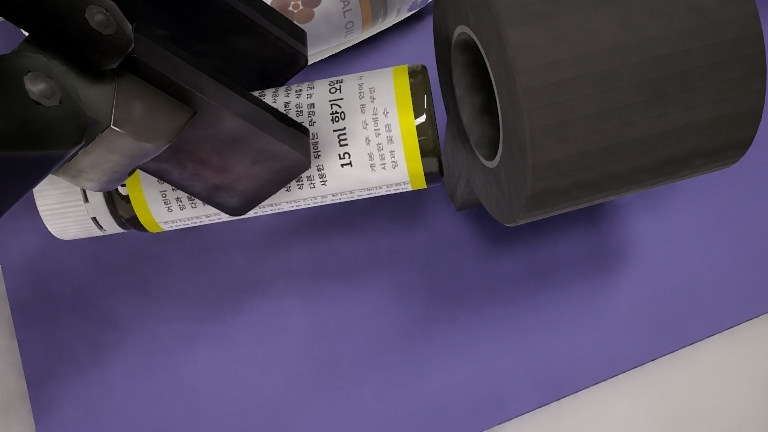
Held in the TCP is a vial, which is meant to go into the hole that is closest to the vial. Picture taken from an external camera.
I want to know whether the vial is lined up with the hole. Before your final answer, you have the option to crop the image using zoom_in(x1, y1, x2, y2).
zoom_in(270, 0, 550, 280)
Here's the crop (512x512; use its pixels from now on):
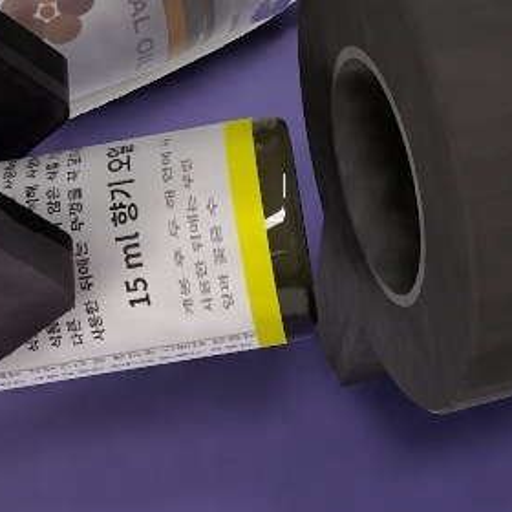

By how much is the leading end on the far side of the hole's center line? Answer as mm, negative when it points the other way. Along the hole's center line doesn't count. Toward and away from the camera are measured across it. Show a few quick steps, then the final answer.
Leading end at (303, 225), hole at (375, 178)
Gap along the axis ≈ 8.1 mm
Pushed straight in, it lands at (376, 207)
Its miss has a component of 5.7 px farther from the camera
Scale that way ≈ 2.65 px/mm
Offset = 5.7 / 2.65 = 2.2 mm
So: 2.2

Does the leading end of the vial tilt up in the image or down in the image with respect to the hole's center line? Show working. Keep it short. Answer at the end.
Leading end at (303, 225)
20 mm back along its center line: (117, 255)
If it were straight, that would be at (120, 270)
The difference has a component of 15.0 px up in the image
At about 9.58 px/mm, that's 15.0 / 9.58 = 1.6 mm
Its back end leans asin(1.6 / 20) = 5° that way, so its leading end points down in the image
So: down

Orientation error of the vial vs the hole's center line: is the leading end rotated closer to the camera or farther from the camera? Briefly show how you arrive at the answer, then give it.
If it were straight, the vial would be seen about 77° from end-on
It's seen about 91° from end-on
Its back end leans 91 - 77 = 14° farther from the camera, so its leading end points closer to the camera
So: closer
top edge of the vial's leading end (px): (286, 113)
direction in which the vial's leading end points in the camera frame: [0.98, -0.15, -0.08]
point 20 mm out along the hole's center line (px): (192, 222)
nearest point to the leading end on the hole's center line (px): (301, 196)
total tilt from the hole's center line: 15°
